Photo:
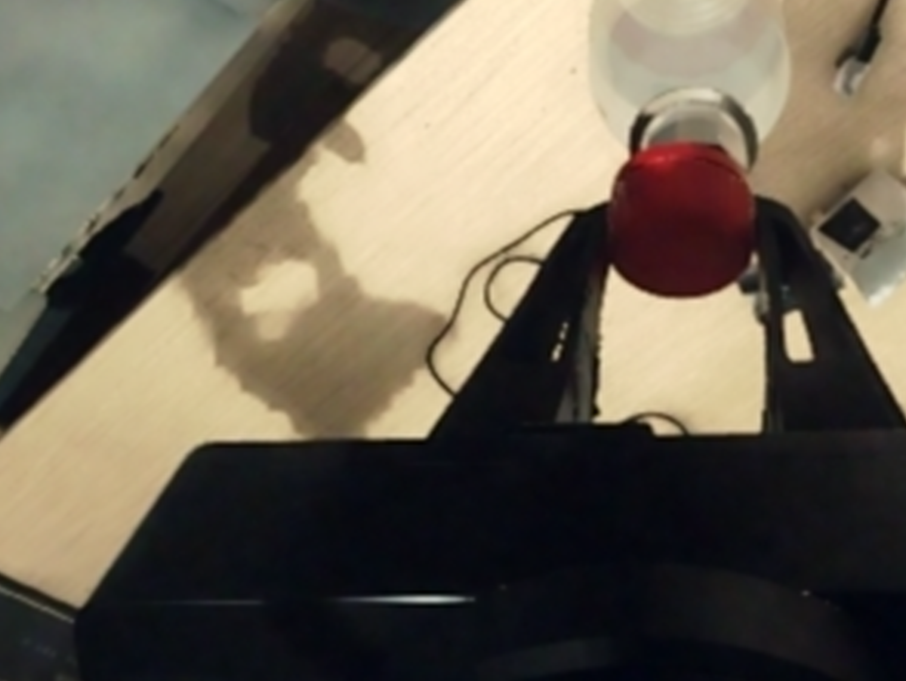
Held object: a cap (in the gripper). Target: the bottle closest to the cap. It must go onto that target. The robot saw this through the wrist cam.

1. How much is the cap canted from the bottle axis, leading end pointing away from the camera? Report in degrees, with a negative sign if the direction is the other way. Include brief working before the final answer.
If it were straight, the cap would be seen about 38° from end-on
It's seen about 51° from end-on
Its back end leans 51 - 38 = 13° further from the camera, so its leading end points nearer to the camera
Answer: -13
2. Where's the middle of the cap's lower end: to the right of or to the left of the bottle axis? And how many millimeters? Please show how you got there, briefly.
Leading end at (680, 191), bottle at (695, 187)
Gap along the axis ≈ 7.3 mm
Pushed straight on, it lands at (680, 170)
Its miss has a component of 14.4 px to the left
Scale that way ≈ 4.34 px/mm
Offset = 14.4 / 4.34 = 3.3 mm
Answer: 3.3 mm left
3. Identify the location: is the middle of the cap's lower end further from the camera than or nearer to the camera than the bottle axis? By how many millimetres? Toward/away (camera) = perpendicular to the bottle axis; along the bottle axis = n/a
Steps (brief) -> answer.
Leading end at (680, 191), bottle at (695, 187)
Gap along the axis ≈ 7.3 mm
Pushed straight on, it lands at (680, 170)
Its miss has a component of 17.5 px nearer to the camera
Scale that way ≈ 3.66 px/mm
Offset = 17.5 / 3.66 = 4.8 mm
Answer: 4.8 mm nearer
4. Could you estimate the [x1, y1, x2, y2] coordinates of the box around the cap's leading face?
[610, 142, 750, 235]
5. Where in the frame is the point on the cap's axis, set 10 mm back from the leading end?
(680, 231)
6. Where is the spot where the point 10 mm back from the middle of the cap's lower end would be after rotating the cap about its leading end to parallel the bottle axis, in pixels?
(681, 223)
